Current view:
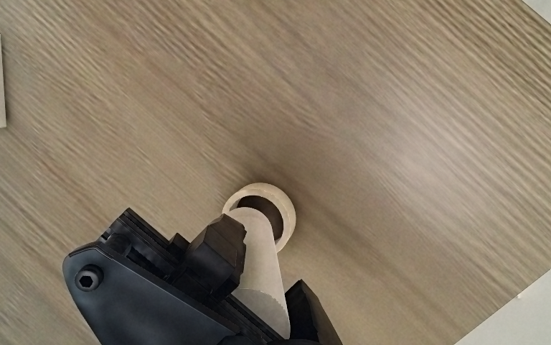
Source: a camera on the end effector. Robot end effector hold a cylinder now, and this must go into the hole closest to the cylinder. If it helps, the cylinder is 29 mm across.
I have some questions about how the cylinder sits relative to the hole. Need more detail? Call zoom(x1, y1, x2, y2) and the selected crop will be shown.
zoom(100, 110, 310, 320)
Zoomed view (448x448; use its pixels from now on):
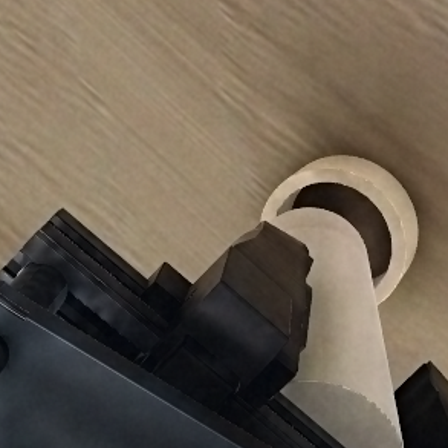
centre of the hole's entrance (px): [330, 243]
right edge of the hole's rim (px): [391, 248]
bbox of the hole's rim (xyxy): [272, 183, 391, 301]
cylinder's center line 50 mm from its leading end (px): [307, 353]
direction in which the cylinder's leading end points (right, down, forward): [-0.07, -0.18, 0.98]
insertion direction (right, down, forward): [0.25, -0.19, 0.95]
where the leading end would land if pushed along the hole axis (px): [330, 242]
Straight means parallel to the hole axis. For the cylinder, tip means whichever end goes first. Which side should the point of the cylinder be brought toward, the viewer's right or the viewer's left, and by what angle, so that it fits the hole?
The viewer's right, 19°
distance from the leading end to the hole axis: 0 mm
